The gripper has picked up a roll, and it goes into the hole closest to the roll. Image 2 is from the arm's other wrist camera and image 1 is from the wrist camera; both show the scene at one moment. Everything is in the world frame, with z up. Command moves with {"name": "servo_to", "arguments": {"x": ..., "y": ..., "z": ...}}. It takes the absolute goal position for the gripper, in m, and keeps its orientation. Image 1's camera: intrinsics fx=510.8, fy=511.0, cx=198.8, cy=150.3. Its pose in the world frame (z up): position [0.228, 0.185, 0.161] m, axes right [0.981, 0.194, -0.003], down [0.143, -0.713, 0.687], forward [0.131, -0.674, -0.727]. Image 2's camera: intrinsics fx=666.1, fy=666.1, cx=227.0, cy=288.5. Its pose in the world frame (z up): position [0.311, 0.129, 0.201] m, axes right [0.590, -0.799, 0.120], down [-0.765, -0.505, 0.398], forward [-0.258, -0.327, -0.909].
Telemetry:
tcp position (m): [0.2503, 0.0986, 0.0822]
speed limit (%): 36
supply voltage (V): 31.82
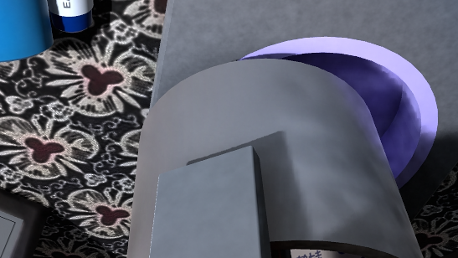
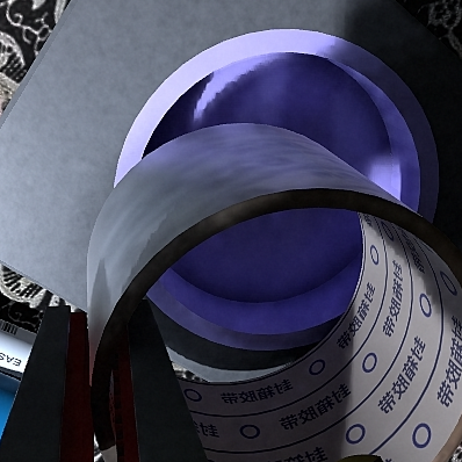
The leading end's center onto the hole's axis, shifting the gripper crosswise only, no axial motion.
{"name": "servo_to", "arguments": {"x": 0.2702, "y": 0.0965, "z": 0.0822}}
